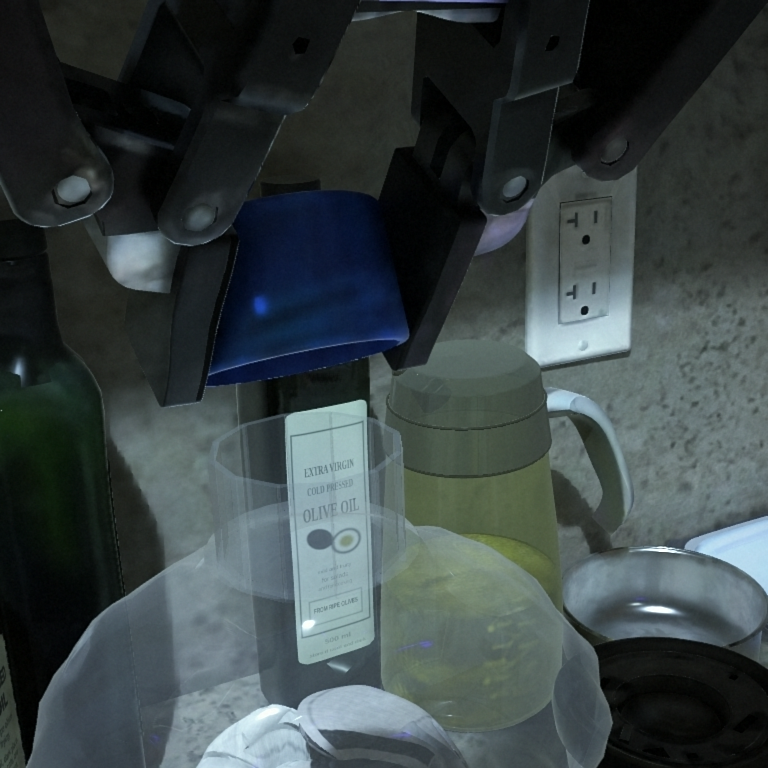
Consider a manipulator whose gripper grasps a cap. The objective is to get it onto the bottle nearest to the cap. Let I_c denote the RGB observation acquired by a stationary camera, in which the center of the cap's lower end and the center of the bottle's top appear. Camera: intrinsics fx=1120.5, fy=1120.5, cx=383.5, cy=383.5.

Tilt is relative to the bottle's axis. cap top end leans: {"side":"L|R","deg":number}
{"side":"L","deg":8}

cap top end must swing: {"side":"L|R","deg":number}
{"side":"R","deg":8}

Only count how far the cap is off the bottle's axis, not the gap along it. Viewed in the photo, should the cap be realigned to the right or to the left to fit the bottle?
Right

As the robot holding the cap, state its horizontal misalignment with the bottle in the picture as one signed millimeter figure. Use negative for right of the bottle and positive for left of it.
+1 mm

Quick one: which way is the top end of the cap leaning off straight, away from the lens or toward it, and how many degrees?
Away from the lens, 24°
